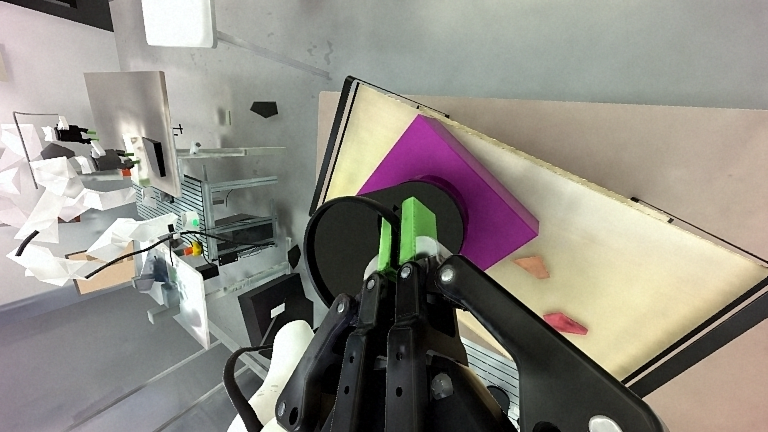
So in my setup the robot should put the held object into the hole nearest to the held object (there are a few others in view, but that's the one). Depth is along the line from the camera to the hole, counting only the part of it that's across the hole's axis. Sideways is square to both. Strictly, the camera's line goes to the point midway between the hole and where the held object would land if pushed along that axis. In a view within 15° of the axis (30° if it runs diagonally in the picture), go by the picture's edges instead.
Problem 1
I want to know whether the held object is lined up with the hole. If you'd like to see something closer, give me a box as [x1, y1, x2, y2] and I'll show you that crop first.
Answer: [270, 100, 520, 350]
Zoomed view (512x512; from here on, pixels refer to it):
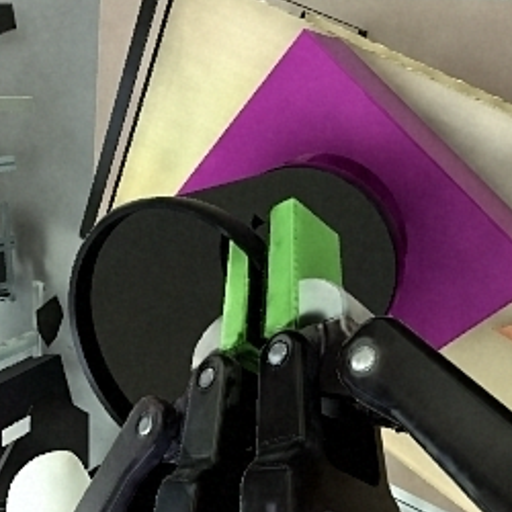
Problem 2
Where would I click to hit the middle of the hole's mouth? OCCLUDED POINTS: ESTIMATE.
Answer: (320, 238)
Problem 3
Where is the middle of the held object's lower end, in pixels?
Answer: (309, 256)
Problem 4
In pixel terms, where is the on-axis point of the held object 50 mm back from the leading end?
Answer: (253, 290)
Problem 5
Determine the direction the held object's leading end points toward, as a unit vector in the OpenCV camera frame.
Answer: [0.51, -0.21, 0.83]
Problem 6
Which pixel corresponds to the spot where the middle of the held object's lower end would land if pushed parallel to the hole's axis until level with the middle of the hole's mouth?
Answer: (334, 241)
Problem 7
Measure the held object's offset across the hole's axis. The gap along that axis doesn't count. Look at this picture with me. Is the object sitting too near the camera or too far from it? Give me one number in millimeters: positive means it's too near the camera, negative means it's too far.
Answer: +5 mm
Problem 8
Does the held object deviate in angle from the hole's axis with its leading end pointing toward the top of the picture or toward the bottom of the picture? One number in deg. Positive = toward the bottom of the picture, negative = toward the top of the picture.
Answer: -1
